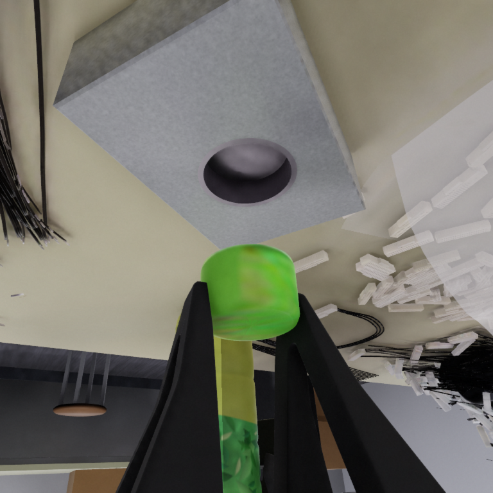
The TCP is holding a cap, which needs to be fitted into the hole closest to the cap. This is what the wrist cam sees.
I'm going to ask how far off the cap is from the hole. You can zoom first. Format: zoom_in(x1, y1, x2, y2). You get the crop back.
zoom_in(100, 110, 360, 370)
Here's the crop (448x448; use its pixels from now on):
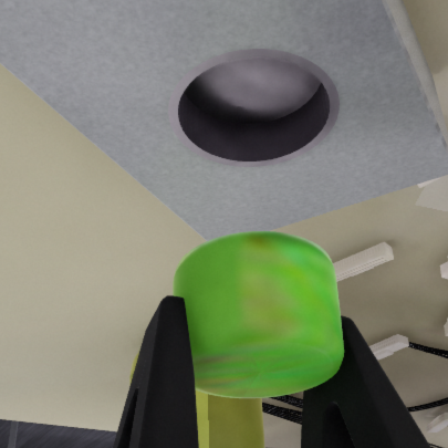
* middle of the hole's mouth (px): (254, 114)
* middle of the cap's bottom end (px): (254, 275)
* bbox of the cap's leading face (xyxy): [173, 230, 333, 311]
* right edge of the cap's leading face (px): (334, 269)
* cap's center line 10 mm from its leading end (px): (257, 323)
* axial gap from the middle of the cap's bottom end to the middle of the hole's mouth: 0.0346 m
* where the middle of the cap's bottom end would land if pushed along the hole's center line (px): (245, 133)
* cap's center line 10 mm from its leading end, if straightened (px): (256, 324)
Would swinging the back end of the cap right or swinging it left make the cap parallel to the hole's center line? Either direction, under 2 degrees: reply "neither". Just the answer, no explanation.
neither
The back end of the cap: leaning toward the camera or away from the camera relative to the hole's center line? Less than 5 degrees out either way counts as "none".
none
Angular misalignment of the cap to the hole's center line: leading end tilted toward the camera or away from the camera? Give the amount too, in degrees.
2 degrees away
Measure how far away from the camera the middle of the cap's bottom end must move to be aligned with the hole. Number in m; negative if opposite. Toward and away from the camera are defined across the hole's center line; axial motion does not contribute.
-0.0058
